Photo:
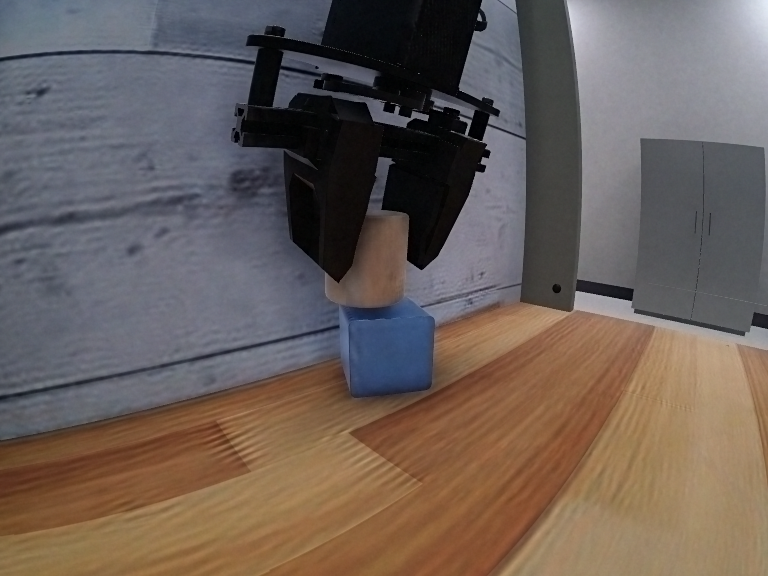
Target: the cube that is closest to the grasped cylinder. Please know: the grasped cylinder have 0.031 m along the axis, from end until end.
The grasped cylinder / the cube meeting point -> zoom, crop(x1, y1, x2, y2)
crop(210, 130, 450, 370)
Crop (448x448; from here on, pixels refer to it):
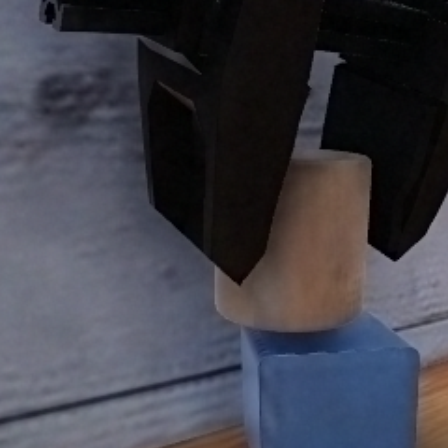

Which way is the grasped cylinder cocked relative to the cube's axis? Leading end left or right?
Left

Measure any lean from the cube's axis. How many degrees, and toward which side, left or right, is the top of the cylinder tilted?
2 degrees, right

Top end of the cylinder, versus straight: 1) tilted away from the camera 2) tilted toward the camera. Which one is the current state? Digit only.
2

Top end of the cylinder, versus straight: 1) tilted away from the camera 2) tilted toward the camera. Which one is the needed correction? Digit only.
1

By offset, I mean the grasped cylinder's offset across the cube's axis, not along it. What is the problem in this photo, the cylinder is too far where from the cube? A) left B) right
A

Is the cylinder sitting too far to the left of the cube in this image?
Yes
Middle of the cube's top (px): (323, 330)
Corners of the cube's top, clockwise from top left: (241, 316), (373, 310), (419, 346), (259, 356)
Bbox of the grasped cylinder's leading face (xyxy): [215, 289, 362, 334]
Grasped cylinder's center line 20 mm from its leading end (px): (292, 208)
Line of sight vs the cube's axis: 75°
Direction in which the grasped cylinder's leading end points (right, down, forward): [-0.05, 0.96, 0.28]
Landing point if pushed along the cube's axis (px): (288, 330)
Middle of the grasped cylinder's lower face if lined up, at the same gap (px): (323, 309)
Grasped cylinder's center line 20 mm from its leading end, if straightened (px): (288, 207)
